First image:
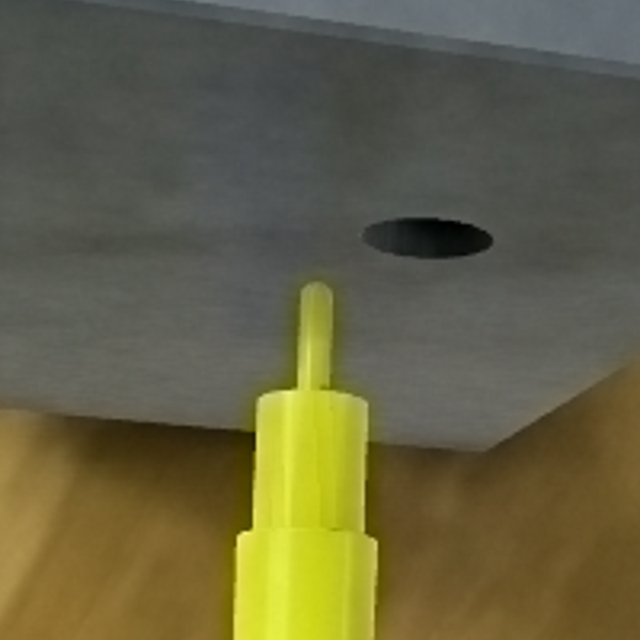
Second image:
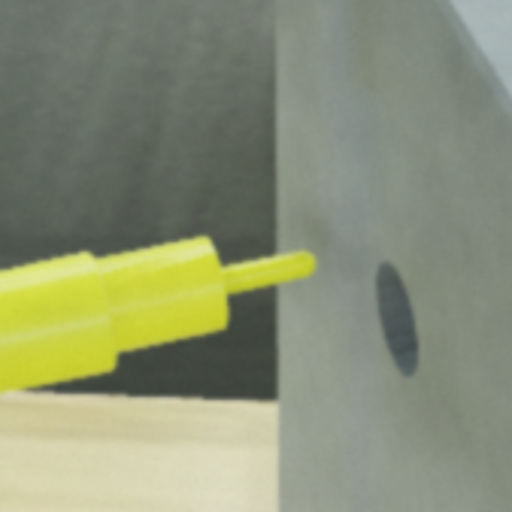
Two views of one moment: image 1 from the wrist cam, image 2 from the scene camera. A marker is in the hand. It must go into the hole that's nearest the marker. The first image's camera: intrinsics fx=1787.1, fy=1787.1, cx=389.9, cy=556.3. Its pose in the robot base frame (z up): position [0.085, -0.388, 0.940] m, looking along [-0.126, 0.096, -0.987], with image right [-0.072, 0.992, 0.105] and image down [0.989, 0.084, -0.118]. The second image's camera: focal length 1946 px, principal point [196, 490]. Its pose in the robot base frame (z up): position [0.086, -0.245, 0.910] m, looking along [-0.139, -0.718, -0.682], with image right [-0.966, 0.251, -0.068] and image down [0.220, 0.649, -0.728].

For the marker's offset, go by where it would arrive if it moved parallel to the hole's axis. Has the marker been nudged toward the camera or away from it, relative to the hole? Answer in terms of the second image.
Away from it
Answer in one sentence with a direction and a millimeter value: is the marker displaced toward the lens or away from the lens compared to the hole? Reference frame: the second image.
It is displaced 5.7 mm away from the lens.
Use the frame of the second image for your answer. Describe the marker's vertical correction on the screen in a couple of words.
Move it down
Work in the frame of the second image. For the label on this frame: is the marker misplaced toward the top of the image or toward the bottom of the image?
Top
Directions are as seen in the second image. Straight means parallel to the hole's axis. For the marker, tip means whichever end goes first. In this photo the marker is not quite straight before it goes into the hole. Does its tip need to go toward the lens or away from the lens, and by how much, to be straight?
Toward the lens, 2°
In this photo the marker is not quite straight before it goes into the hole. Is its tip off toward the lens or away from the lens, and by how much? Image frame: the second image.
Away from the lens, 2°
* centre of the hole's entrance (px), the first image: [426, 239]
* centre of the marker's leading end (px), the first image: [317, 282]
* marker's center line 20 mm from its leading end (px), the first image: [308, 535]
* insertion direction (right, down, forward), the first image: [0.05, -0.99, 0.12]
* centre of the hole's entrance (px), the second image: [396, 319]
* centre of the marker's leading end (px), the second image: [315, 261]
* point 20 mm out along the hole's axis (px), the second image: [179, 370]
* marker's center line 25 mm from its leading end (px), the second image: [48, 318]
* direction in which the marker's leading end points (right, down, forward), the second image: [0.96, -0.22, 0.19]
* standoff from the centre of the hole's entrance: 4.7 mm
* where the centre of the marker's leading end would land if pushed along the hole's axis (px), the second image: [364, 250]
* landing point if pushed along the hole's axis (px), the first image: [320, 224]
